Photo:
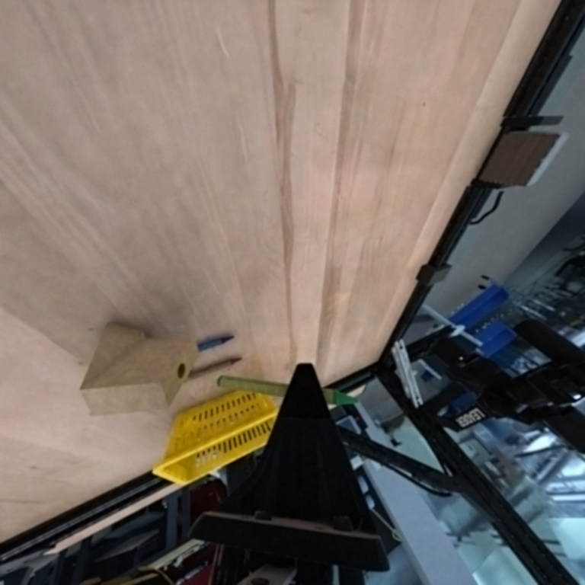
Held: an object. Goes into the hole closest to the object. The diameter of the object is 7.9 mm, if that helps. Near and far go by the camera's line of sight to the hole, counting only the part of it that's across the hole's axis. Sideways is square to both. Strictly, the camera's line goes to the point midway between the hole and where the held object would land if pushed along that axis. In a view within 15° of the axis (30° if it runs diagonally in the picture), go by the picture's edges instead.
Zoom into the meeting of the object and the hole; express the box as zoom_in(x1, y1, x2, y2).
zoom_in(140, 310, 280, 450)
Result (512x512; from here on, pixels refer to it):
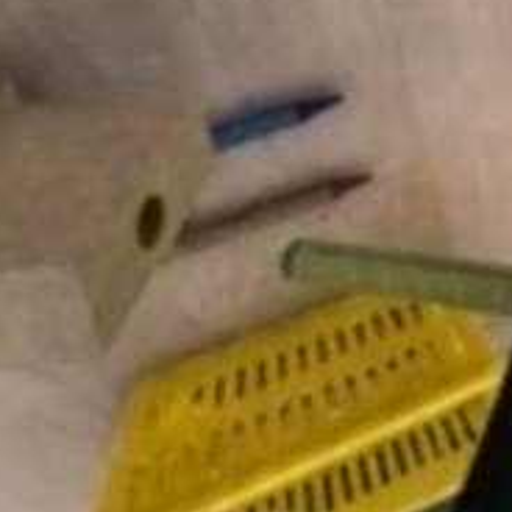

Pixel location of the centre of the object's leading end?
x=291, y=259

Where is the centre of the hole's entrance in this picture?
x=151, y=221

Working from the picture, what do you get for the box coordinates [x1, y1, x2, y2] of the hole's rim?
[136, 192, 165, 251]

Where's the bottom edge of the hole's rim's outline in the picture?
x=148, y=251

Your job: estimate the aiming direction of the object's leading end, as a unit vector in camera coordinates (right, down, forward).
[-0.96, 0.02, 0.29]

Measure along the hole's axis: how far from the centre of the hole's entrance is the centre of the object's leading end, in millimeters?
29.1 mm

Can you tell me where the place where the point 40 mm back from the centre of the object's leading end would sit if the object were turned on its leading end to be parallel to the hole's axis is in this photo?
x=500, y=240

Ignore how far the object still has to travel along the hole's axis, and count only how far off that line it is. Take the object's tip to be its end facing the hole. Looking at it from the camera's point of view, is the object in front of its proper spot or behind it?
front

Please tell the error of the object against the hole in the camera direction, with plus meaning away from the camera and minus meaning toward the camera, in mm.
-4.1 mm

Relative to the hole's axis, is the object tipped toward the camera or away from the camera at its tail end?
toward

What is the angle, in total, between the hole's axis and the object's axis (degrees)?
21 deg
